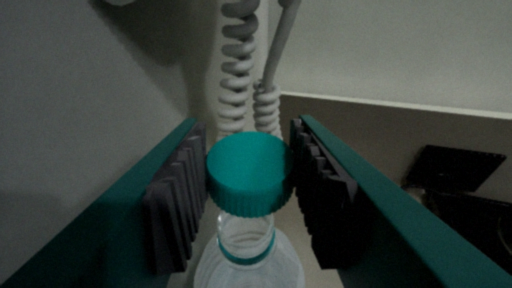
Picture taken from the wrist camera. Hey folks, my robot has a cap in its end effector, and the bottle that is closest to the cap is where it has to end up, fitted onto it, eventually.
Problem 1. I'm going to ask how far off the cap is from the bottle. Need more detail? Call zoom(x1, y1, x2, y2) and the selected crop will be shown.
zoom(180, 100, 360, 280)
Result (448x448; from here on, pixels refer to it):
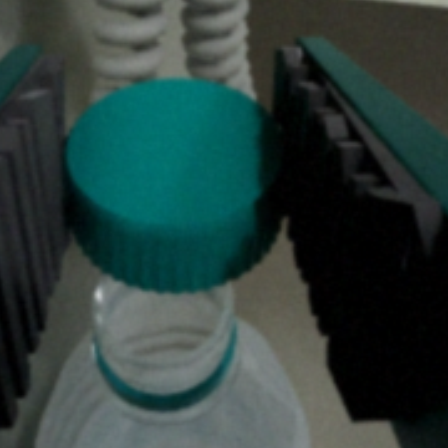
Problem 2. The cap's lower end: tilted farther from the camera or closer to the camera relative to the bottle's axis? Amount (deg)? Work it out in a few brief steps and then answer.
Lower end at [176, 199]
10 mm back along its center line: [175, 150]
If it were straight, that would be at [175, 149]
The difference has a component of 0.8 px closer to the camera
At about 4.83 px/mm, that's 0.8 / 4.83 = 0.2 mm
Its top leans asin(0.2 / 10) = 1° that way, so its lower end points farther from the camera
=> farther, 1°
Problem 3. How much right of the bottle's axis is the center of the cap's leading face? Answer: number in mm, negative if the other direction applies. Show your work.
Lower end at [176, 199], bottle at [162, 296]
Gap along the axis ≈ 33.3 mm
Pushed straight on, it lands at [181, 320]
Its miss has a component of 17.4 px right
Scale that way ≈ 5.18 px/mm
Offset = 17.4 / 5.18 = 3.4 mm
=> 3.4
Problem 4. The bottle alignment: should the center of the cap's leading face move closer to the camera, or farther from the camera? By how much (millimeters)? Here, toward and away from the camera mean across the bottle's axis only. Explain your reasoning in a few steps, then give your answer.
Lower end at [176, 199], bottle at [162, 296]
Gap along the axis ≈ 33.3 mm
Pushed straight on, it lands at [181, 320]
Its miss has a component of 25.4 px closer to the camera
Scale that way ≈ 4.71 px/mm
Offset = 25.4 / 4.71 = 5.4 mm
=> farther, 5.4 mm
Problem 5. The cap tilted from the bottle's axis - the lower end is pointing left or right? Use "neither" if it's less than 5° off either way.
neither
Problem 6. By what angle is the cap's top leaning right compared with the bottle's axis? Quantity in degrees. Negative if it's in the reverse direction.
0
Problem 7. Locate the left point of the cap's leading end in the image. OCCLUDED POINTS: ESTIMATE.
[69, 205]
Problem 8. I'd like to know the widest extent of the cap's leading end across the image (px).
215 px
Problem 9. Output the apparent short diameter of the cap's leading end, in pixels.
164 px
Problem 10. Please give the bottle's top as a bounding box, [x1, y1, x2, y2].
[91, 239, 233, 367]
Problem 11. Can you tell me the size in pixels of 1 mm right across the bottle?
5.1
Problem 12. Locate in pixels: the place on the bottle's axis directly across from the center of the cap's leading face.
[153, 175]
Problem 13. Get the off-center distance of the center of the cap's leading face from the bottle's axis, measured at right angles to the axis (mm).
6.4 mm
